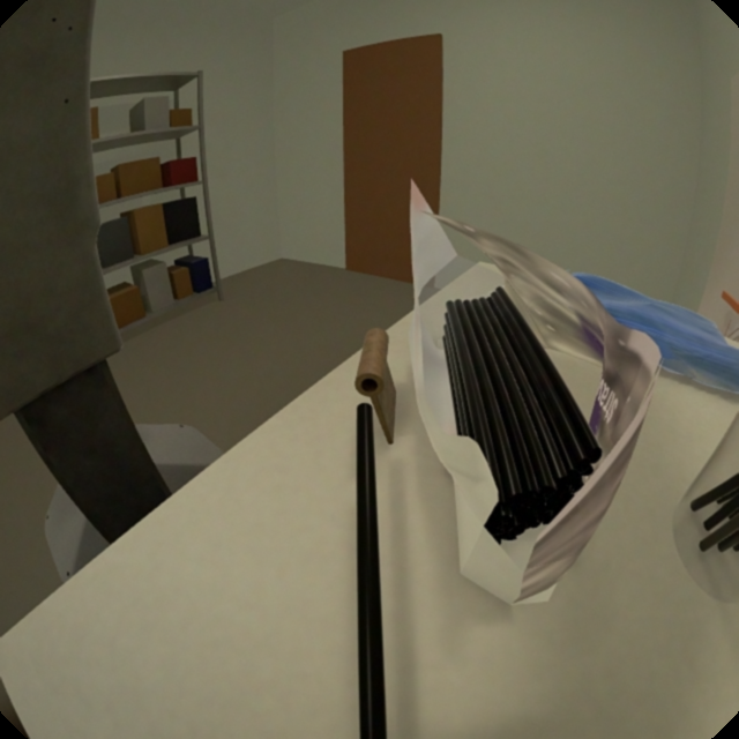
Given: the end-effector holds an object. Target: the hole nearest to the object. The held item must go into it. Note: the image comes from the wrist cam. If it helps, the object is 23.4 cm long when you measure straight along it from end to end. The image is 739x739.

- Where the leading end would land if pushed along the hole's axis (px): [368, 382]
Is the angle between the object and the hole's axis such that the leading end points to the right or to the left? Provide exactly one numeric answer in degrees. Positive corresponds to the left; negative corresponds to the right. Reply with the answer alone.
8
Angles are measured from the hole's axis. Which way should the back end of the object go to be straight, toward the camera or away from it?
Toward the camera, by 4°.
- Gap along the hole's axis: 24 mm
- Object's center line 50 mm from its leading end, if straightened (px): [352, 481]
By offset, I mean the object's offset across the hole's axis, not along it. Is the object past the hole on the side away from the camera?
No
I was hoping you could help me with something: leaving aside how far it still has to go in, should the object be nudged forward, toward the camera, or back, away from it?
back
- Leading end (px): [364, 408]
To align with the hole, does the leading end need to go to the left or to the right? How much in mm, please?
0 mm
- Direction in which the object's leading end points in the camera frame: [-0.03, -0.61, 0.79]
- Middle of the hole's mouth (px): [369, 385]
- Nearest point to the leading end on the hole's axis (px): [365, 411]
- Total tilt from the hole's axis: 9°
